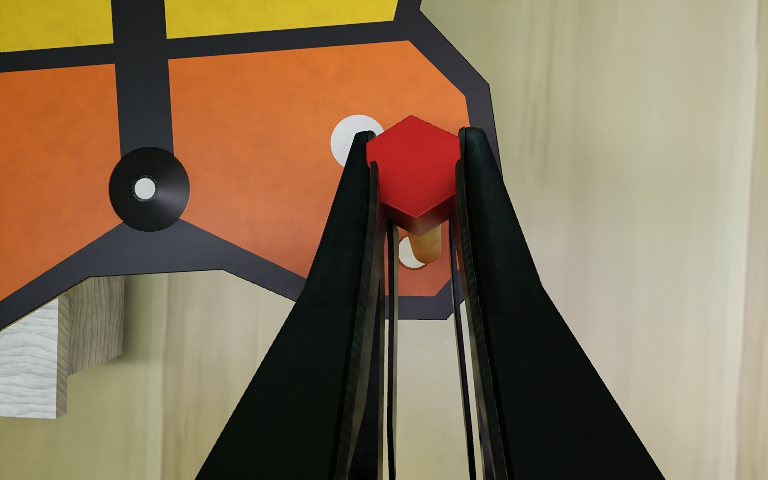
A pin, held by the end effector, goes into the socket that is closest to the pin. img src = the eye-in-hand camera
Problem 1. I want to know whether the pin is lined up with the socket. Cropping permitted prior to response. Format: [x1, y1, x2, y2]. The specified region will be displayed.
[380, 200, 480, 300]
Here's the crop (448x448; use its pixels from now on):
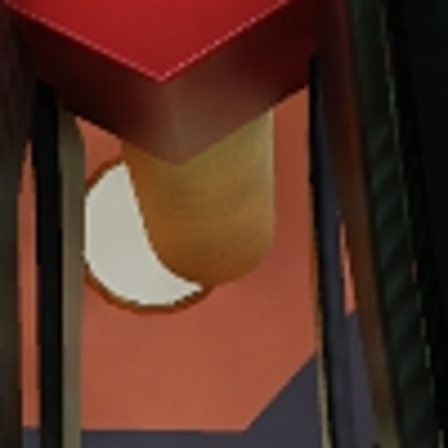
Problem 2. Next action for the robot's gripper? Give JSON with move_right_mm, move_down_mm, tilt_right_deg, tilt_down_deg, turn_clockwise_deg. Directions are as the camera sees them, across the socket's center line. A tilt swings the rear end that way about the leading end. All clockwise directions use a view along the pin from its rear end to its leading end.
{"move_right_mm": -3.7, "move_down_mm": 0.5, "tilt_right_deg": 2, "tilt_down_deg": 11, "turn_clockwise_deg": 0}
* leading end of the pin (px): [210, 226]
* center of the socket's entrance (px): [152, 232]
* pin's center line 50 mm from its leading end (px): [182, 47]
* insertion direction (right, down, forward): [0.06, -0.01, 1.00]
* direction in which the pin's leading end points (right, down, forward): [0.09, 0.18, 0.98]
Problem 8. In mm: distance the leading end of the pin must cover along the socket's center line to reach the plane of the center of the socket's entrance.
Hard to tell from nearly end-on: about 0 to 9 mm. A side view would help.
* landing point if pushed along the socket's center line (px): [210, 224]
